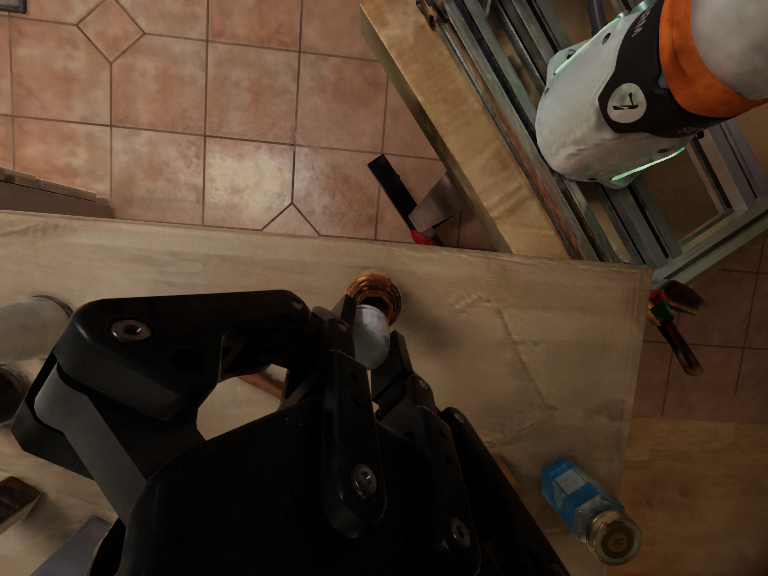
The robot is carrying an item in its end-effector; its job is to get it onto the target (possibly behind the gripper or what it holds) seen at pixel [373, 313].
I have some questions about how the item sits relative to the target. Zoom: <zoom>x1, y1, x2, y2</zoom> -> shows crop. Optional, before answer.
<zoom>330, 260, 450, 380</zoom>
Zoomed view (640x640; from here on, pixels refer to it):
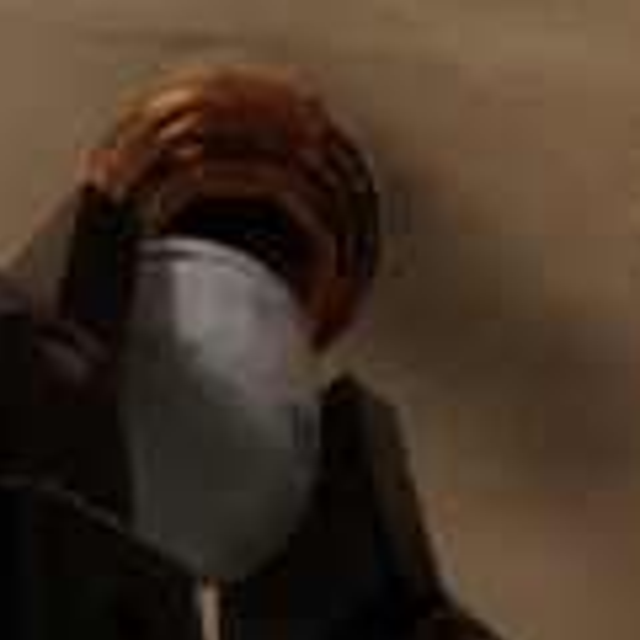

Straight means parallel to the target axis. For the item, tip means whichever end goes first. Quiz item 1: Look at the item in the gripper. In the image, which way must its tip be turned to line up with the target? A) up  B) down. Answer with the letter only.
B

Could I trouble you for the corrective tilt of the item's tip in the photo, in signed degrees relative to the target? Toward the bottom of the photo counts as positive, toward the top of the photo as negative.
+14°

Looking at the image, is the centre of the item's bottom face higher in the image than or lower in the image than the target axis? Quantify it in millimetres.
lower, 7 mm

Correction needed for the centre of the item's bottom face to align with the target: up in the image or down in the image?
up
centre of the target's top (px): (232, 285)
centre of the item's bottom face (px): (174, 368)
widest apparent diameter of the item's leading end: 287 px
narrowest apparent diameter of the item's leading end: 254 px
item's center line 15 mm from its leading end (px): (170, 442)
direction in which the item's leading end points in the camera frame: [-0.05, -0.33, 0.94]
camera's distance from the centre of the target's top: 16.4 cm
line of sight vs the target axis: 10°
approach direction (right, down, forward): [-0.05, -0.09, 0.99]

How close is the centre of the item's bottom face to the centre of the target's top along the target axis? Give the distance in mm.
Hard to tell from nearly end-on: roughly 0 to 14 mm. A side view would help.
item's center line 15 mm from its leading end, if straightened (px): (171, 405)
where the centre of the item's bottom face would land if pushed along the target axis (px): (176, 348)
